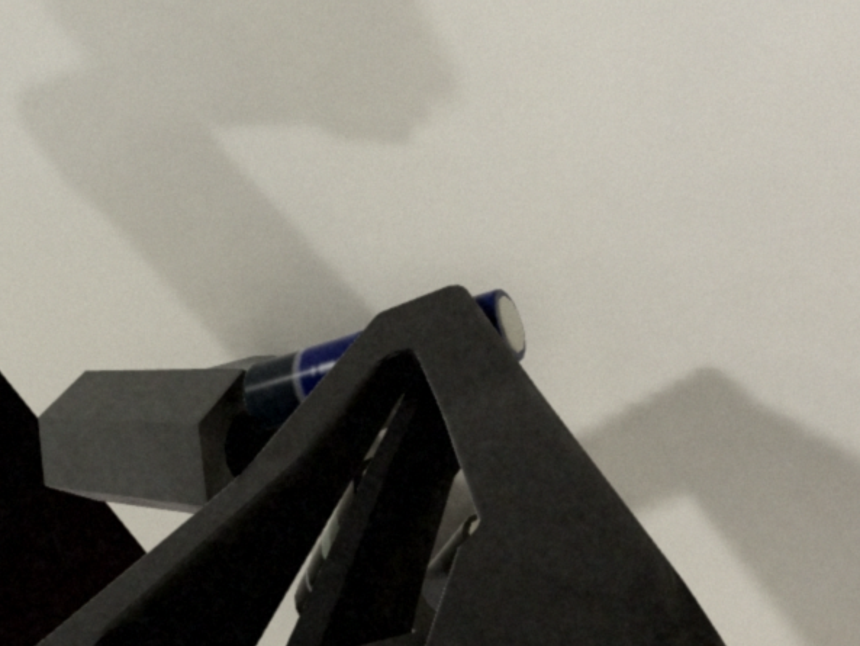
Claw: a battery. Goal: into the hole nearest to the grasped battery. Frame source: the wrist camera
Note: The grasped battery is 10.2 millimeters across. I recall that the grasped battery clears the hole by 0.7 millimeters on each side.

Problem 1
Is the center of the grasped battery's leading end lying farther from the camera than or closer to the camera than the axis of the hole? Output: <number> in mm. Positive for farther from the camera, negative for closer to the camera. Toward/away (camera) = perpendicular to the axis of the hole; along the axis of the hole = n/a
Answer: -2.7
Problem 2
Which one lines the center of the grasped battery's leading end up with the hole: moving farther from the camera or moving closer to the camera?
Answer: Farther
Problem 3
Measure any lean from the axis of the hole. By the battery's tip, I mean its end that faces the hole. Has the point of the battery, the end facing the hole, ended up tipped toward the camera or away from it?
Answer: Toward the camera
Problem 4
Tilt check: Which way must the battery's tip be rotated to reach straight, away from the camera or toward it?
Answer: The tip must be rotated 10° away from the camera.
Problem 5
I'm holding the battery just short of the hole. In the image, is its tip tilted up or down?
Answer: Down
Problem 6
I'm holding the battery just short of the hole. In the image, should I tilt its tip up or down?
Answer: Up
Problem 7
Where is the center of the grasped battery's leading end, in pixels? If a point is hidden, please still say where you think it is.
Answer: (257, 397)
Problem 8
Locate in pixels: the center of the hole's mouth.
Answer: (253, 445)
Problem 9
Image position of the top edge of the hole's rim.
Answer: (256, 406)
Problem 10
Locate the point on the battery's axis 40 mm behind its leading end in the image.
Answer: (484, 331)
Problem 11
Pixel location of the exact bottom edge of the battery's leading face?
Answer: (261, 431)
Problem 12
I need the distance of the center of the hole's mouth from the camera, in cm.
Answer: 15.4 cm
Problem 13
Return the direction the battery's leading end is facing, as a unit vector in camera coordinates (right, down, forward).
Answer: [-0.85, 0.35, 0.39]
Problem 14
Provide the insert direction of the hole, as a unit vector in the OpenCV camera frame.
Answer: [-0.77, 0.18, 0.62]
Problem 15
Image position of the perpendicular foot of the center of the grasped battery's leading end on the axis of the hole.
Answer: (266, 446)
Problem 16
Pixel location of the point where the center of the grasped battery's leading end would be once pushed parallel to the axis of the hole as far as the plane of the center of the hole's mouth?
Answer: (244, 397)
